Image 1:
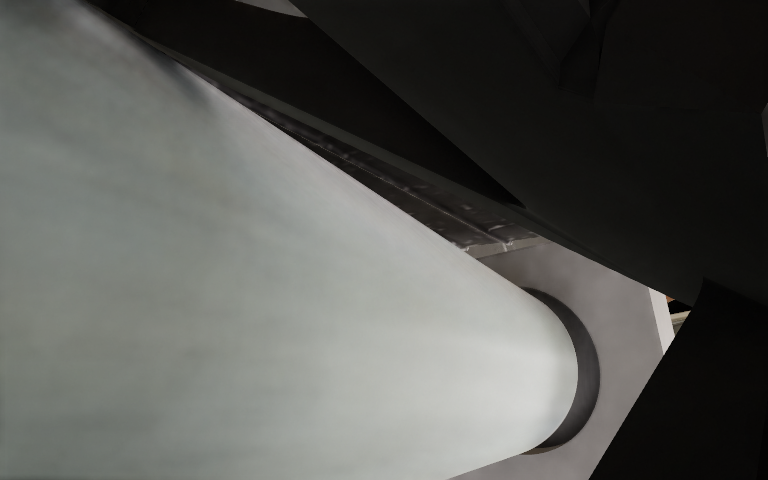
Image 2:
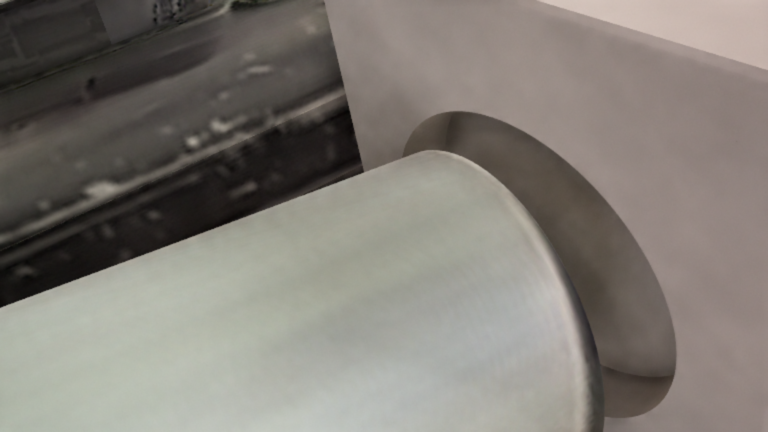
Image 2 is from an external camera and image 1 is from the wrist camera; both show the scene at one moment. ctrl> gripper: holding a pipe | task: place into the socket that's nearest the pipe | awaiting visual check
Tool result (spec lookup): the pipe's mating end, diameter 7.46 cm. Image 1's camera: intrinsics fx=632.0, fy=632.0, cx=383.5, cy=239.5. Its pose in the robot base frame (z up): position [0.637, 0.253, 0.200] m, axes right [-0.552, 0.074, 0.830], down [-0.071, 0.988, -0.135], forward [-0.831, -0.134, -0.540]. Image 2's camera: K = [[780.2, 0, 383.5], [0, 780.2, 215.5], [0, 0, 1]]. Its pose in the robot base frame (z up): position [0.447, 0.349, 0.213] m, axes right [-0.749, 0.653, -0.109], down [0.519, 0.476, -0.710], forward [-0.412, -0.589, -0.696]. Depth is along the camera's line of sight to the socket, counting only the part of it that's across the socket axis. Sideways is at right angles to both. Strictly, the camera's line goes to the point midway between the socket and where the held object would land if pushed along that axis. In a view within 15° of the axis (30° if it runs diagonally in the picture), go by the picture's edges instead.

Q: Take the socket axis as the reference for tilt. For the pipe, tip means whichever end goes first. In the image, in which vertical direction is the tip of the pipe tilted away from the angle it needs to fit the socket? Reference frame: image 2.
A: Down

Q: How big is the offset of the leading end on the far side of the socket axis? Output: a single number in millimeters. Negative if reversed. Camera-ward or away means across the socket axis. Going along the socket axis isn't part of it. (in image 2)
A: 6.3

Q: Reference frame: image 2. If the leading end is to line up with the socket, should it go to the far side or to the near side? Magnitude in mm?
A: 6.3 mm to the near side
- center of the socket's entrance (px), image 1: (514, 369)
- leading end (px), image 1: (490, 368)
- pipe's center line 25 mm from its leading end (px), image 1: (473, 366)
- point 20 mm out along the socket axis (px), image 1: (496, 373)
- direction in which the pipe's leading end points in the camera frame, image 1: [0.42, 0.22, 0.88]
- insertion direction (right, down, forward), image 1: [0.55, 0.07, 0.83]
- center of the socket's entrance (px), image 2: (519, 271)
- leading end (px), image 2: (477, 318)
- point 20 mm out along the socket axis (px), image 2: (451, 326)
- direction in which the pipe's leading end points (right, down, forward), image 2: [0.84, -0.34, 0.43]
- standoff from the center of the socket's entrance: 11.5 mm
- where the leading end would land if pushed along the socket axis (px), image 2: (514, 287)
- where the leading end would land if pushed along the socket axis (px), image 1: (500, 366)

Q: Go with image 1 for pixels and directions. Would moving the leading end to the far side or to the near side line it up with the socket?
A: near side
